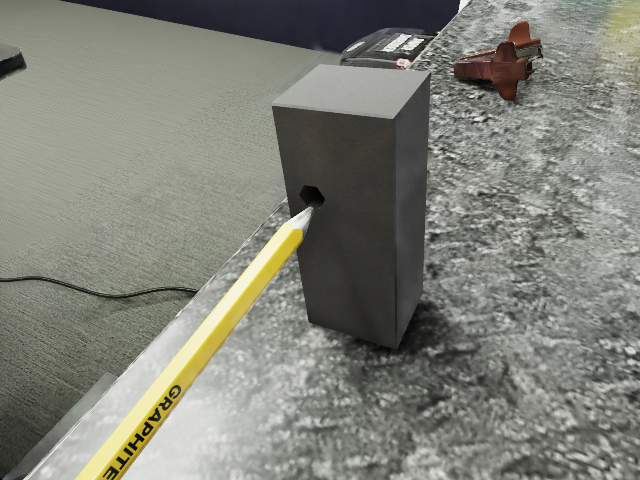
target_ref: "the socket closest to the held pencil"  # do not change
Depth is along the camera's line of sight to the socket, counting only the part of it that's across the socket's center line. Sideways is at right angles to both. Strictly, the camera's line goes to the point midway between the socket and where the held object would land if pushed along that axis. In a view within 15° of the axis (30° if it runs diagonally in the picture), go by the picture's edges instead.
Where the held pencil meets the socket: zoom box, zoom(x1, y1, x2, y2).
zoom(240, 180, 360, 300)
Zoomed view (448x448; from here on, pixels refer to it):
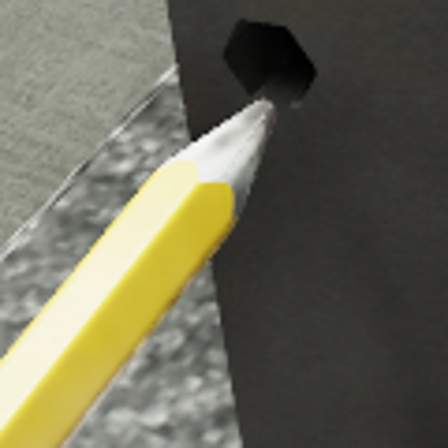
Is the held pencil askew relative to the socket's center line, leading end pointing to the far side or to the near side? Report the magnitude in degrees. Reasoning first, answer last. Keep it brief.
If it were straight, the held pencil would be seen about 45° from end-on
It's seen about 55° from end-on
Its back end leans 55 - 45 = 10° to the far side, so its leading end points to the near side
Answer: Near side, 10°
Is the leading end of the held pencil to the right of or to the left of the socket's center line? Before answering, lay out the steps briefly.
Leading end at (269, 105), socket at (268, 63)
Gap along the axis ≈ 4.2 mm
Pushed straight in, it lands at (293, 76)
Its miss has a component of 27.1 px right
Scale that way ≈ 12.66 px/mm
Offset = 27.1 / 12.66 = 2.1 mm
Answer: Right
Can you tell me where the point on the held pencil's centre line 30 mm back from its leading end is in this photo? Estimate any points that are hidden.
(47, 387)
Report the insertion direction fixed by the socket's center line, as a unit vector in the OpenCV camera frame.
[0.44, -0.59, 0.67]
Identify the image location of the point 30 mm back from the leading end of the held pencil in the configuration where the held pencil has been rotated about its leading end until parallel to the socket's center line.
(66, 352)
